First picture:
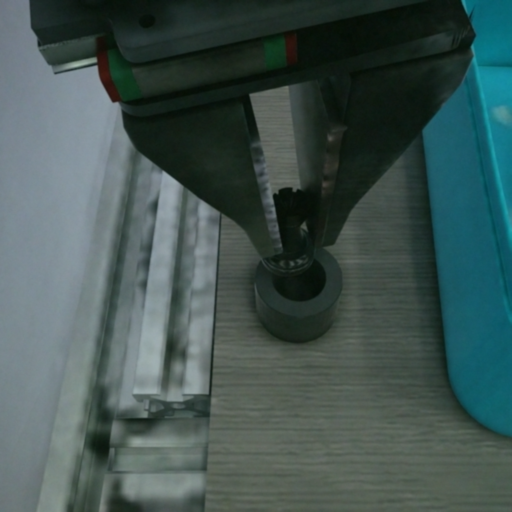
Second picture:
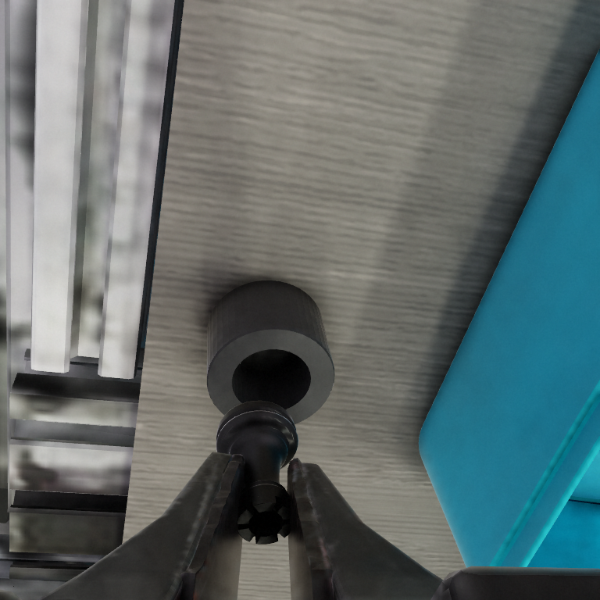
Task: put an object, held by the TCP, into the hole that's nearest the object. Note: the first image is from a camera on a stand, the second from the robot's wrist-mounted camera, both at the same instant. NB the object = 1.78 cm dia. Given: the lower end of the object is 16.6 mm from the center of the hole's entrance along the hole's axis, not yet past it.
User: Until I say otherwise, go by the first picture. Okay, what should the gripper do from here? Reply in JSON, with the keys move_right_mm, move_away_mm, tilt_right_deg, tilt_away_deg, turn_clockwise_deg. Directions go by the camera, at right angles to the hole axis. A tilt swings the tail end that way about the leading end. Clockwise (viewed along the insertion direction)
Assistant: {"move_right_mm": 4.4, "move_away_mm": 1.5, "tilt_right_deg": 0, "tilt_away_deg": -2, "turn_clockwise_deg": 0}
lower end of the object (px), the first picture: [287, 255]
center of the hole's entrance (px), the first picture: [298, 277]
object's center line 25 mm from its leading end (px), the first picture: [289, 206]
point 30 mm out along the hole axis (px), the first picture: [302, 228]
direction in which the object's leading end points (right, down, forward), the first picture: [0.02, 0.56, 0.83]
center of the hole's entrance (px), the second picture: [271, 381]
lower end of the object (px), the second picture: [255, 430]
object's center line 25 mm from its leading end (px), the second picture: [264, 515]
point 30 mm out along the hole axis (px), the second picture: [282, 471]
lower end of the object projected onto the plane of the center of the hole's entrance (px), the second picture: [252, 383]
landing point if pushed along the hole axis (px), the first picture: [286, 280]
